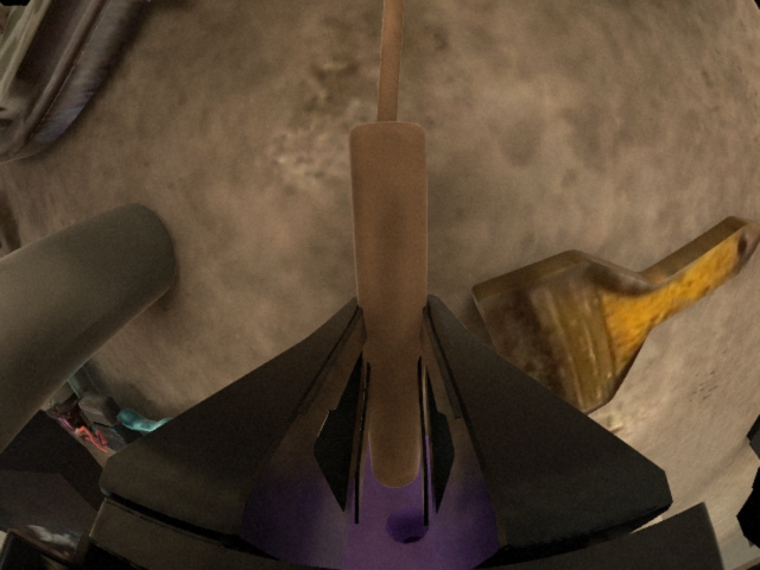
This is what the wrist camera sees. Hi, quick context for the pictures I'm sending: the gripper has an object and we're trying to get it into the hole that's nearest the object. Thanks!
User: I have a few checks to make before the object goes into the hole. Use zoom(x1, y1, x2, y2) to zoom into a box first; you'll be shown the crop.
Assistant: zoom(260, 330, 500, 570)
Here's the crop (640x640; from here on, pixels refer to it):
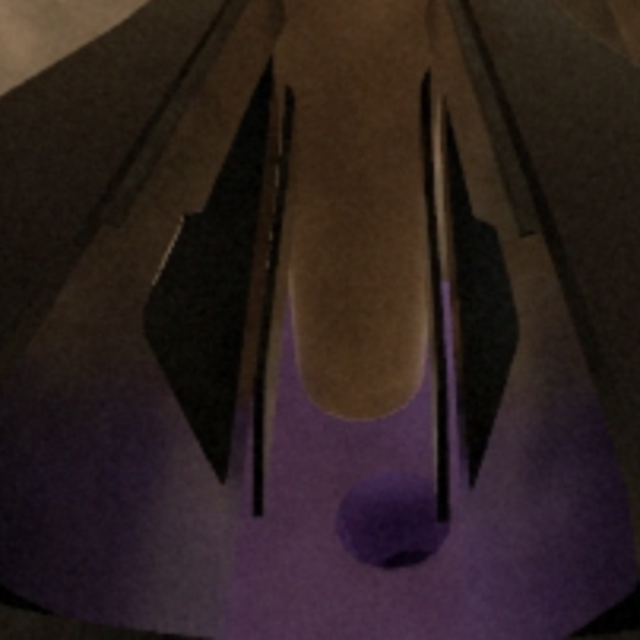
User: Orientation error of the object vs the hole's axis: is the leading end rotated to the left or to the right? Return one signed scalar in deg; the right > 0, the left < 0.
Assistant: -8
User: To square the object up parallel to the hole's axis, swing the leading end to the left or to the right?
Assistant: right
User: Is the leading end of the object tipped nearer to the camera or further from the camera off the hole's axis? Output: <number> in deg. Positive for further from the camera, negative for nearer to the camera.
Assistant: -1
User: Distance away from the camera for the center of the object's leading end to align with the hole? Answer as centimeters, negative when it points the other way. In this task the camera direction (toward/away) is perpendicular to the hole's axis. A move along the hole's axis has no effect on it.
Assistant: -1.1
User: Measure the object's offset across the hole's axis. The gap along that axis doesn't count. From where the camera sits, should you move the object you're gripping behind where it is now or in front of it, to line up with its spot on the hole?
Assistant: In front
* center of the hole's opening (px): (393, 519)
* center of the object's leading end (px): (360, 379)
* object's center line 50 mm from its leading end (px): (360, 128)
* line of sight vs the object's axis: 36°
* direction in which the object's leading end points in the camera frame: [0.03, 0.93, 0.38]
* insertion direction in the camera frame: [0.16, 0.90, 0.41]
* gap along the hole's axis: 3.1 cm
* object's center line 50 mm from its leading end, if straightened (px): (302, 143)
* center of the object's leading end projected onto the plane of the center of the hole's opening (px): (383, 468)
